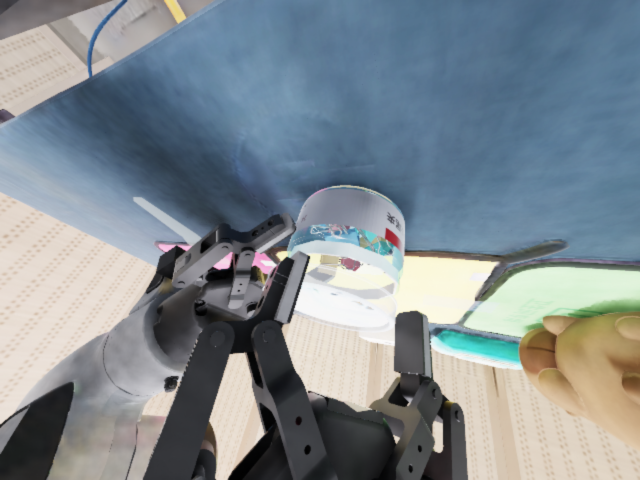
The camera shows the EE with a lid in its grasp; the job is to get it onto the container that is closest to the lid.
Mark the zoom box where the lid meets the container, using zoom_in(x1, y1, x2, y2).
zoom_in(260, 200, 480, 420)
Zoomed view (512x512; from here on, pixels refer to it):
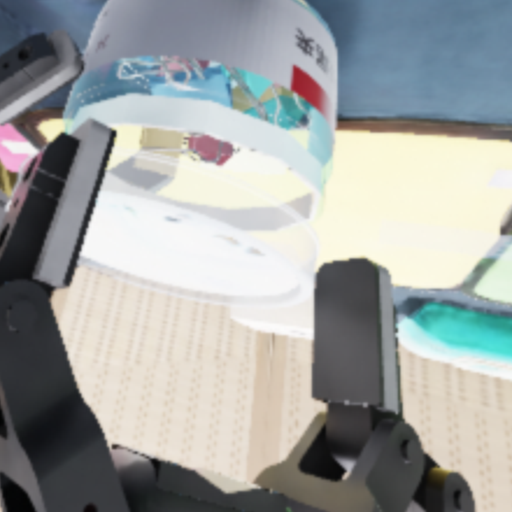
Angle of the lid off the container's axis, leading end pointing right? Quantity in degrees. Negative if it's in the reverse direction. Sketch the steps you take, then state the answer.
Leading end at x=161, y=220
10 mm back along its center line: x=154, y=248
If it were straight, that would be at x=154, y=248
The difference has a component of 0.7 px left
At about 3.0 px/mm, that's 0.7 / 3.0 = 0.2 mm
Its back end leans asin(0.2 / 10) = 1° that way, so its leading end points right
So: +1
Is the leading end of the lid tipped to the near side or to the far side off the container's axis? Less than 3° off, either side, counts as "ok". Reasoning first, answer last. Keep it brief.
If it were straight, the lid would be seen about 74° from end-on
It's seen about 72° from end-on
Its back end leans 74 - 72 = 2° to the near side, so its leading end points to the far side
So: ok
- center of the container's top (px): x=184, y=187
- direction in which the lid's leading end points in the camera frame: [0.26, -0.81, 0.52]
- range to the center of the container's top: 18.0 cm
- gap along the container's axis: 14.9 mm
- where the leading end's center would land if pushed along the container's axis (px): x=169, y=180
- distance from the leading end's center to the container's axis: 7.3 mm
